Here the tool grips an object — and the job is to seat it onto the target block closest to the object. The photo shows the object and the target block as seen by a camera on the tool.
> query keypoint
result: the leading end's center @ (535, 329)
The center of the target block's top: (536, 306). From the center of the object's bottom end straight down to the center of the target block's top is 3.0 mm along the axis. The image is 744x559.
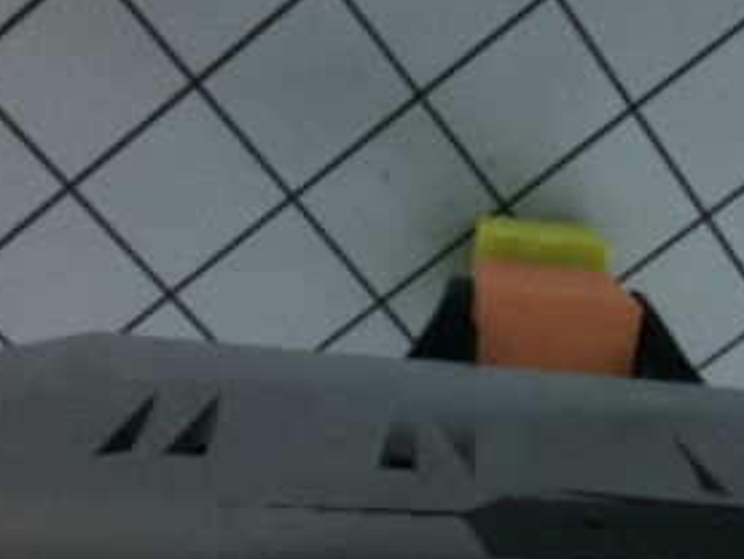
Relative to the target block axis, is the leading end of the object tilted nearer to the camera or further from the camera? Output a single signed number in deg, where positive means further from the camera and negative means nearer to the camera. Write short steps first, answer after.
If it were straight, the object would be seen about 17° from end-on
It's seen about 18° from end-on
Its back end leans 18 - 17 = 1° further from the camera, so its leading end points nearer to the camera
Answer: -1

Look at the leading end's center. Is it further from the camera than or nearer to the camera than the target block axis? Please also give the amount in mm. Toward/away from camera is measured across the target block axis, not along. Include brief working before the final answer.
Leading end at (535, 329), target block at (536, 306)
Gap along the axis ≈ 3.0 mm
Pushed straight on, it lands at (534, 326)
Its miss has a component of 18.4 px further from the camera
Scale that way ≈ 3.76 px/mm
Offset = 18.4 / 3.76 = 4.9 mm
Answer: Further, 4.9 mm

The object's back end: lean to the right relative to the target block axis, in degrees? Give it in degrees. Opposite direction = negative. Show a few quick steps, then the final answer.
Leading end at (535, 329)
30 mm back along its center line: (548, 369)
If it were straight, that would be at (545, 369)
The difference has a component of 3.5 px to the right
At about 4.68 px/mm, that's 3.5 / 4.68 = 0.7 mm
Its back end leans asin(0.7 / 30) = 1° that way, so its leading end points to the left
Answer: 1

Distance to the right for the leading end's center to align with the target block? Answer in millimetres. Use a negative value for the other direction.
2.0

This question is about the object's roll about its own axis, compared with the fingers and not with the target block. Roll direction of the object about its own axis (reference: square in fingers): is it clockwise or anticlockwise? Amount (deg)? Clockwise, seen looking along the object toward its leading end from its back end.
0°
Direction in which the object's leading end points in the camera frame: [-0.11, -0.27, 0.96]
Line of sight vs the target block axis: 15°
